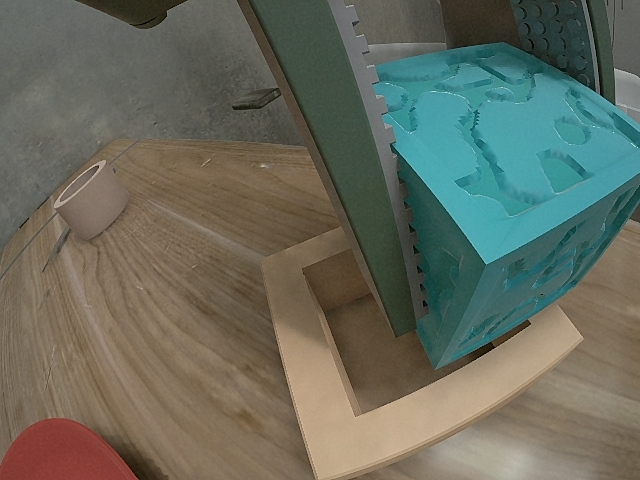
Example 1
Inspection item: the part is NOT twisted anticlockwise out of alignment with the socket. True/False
True
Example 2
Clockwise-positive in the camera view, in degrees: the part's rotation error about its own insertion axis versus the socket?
2°
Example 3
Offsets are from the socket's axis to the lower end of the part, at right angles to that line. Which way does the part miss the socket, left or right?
right
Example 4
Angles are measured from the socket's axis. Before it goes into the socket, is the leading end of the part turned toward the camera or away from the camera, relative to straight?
away
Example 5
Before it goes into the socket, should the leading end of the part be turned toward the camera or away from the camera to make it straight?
toward
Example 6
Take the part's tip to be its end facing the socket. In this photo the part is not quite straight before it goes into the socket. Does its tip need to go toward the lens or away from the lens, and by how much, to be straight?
Toward the lens, 7°
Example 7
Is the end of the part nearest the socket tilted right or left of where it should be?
left
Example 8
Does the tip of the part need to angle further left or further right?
Further right
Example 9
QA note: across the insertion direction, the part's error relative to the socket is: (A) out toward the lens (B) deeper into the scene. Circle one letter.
B
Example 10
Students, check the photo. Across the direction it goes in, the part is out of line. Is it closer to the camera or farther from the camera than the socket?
Farther
